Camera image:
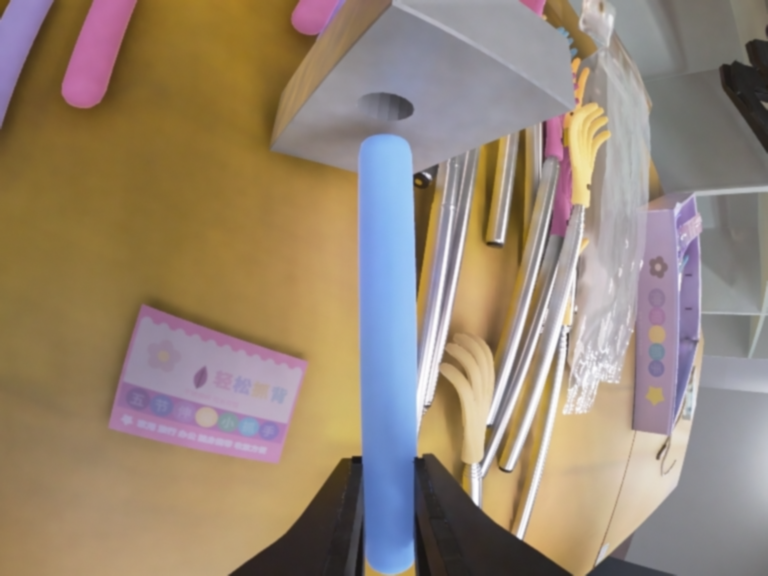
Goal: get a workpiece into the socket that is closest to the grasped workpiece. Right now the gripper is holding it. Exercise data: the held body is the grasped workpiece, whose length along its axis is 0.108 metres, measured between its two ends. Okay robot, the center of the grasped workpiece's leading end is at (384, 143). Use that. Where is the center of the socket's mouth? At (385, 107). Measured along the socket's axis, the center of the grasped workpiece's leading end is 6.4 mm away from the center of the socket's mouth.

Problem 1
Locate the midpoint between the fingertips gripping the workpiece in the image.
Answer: (388, 475)
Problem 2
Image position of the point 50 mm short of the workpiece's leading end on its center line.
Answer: (388, 352)
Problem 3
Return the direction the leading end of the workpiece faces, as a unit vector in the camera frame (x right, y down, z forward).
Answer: [-0.01, -1.00, 0.07]
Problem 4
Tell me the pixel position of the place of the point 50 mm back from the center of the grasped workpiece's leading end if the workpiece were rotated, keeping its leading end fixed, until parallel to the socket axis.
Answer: (361, 351)
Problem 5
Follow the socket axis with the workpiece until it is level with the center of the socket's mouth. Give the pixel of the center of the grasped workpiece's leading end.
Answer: (387, 120)
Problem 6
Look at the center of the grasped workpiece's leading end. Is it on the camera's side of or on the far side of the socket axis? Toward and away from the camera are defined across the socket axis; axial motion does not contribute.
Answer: far side
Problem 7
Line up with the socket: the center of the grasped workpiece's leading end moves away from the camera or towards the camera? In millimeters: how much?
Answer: towards, 6.5 mm
